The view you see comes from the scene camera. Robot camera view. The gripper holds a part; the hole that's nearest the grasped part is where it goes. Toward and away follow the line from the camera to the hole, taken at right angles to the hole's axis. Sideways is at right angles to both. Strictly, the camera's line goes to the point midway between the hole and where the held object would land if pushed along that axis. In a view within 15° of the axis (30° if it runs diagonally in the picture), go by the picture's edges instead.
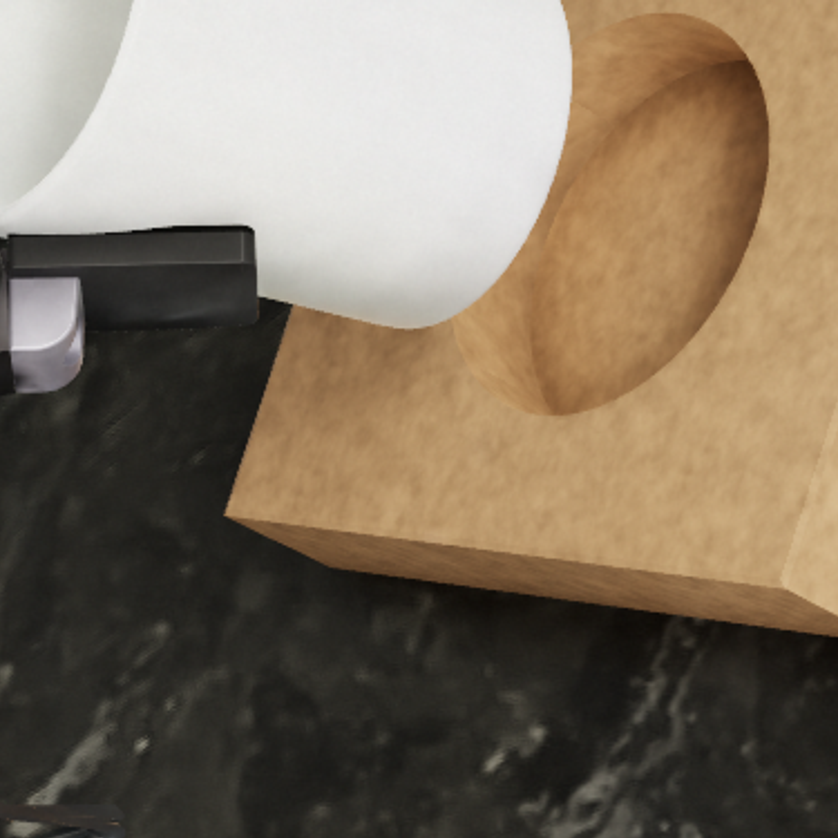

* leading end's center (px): (456, 137)
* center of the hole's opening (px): (606, 213)
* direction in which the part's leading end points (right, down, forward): [0.78, 0.17, 0.60]
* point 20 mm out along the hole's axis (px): (523, 167)
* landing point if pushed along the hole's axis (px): (604, 220)

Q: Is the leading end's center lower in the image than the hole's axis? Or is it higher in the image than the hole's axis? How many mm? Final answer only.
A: 1 mm lower

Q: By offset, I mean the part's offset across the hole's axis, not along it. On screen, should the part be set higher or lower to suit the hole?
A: higher

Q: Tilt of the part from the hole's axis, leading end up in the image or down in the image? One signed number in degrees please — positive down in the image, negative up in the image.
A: -10

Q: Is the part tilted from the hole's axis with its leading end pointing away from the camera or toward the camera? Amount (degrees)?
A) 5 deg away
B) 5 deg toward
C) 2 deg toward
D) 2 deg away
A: B

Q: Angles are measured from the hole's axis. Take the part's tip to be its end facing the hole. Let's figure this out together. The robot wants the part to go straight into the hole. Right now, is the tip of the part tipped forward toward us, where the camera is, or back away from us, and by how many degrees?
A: Forward toward us, 5 degrees.
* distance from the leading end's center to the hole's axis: 1 mm
